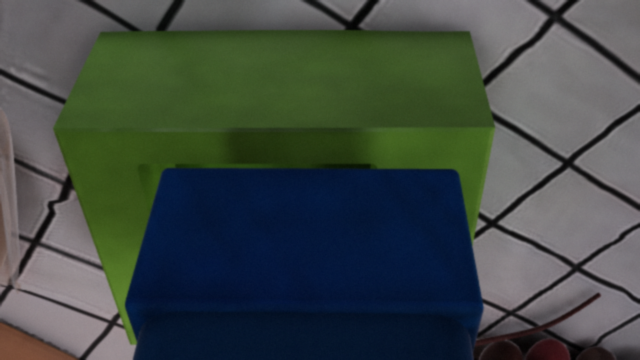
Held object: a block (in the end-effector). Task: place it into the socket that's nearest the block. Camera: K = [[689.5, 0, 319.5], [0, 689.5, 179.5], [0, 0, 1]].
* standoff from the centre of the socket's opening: 29 mm
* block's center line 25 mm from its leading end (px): [309, 350]
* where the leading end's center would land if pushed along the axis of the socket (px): [315, 181]
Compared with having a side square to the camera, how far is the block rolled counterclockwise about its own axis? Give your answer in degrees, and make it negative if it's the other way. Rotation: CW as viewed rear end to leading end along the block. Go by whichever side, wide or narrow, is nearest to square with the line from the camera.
3
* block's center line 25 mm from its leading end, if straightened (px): [309, 350]
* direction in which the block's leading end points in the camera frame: [0.02, -0.68, 0.73]
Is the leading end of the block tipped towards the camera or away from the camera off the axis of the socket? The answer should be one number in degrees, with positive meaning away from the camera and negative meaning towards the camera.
0
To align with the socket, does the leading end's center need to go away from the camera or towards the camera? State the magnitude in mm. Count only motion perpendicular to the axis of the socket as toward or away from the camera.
away, 28 mm
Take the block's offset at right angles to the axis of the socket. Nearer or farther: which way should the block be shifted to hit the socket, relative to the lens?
Farther
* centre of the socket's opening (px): [265, 245]
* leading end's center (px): [312, 262]
